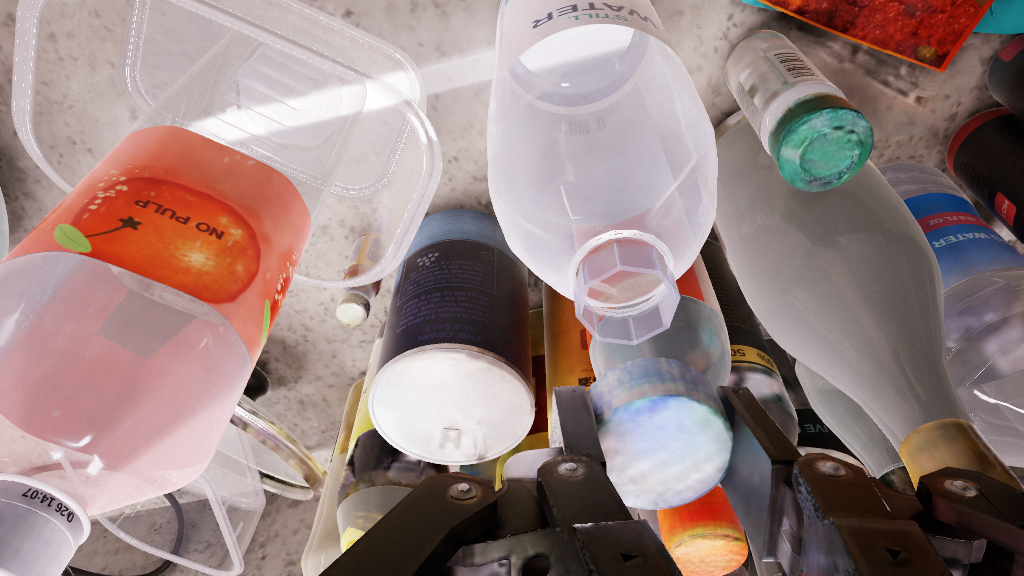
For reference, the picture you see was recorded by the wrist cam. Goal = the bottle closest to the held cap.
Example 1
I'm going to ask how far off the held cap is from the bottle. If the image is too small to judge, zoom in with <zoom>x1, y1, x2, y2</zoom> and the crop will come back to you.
<zoom>530, 150, 880, 500</zoom>
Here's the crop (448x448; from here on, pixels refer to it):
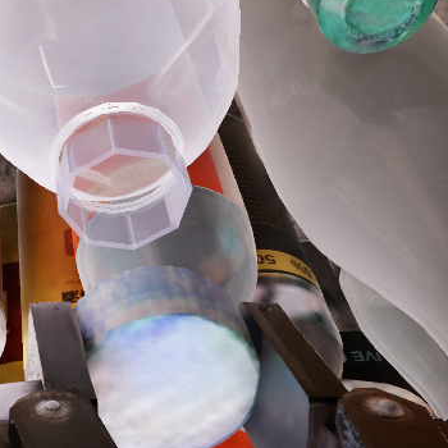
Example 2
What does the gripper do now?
Swing the held cap's tail end 3° to the left and 10° away from the viewer, pivoting on its leading end. Move the held cap 6.2 mm toward the viewer. Then guide it straight on.
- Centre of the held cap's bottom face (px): [151, 340]
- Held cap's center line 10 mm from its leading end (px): [161, 375]
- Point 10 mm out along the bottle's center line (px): [131, 232]
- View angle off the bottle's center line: 39°
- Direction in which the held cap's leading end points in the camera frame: [0.00, -0.46, 0.89]
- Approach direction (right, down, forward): [0.01, -0.60, 0.80]
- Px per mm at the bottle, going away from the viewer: 3.7
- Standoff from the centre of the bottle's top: 33.1 mm
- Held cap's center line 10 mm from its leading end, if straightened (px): [160, 383]
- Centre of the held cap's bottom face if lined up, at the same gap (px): [147, 316]
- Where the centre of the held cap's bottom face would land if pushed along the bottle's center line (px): [128, 223]
